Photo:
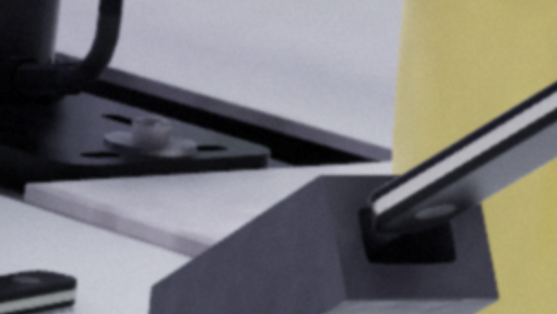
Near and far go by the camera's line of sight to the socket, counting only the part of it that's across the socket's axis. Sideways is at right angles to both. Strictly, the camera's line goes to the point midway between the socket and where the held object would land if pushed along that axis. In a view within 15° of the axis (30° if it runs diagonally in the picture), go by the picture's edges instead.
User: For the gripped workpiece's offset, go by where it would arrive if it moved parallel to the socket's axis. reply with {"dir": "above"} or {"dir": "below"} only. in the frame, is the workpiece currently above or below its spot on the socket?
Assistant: {"dir": "above"}
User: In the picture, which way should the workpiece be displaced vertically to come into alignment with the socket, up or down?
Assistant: Down
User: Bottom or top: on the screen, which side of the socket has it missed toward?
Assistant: top
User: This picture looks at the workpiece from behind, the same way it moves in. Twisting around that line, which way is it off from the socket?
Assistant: Counterclockwise.
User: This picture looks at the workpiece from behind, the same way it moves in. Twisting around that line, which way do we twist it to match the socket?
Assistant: Clockwise.
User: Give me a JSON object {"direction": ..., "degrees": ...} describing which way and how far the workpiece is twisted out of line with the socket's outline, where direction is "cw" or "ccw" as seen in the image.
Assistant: {"direction": "ccw", "degrees": 2}
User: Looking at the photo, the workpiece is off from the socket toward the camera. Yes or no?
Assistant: Yes
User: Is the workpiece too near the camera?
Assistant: Yes
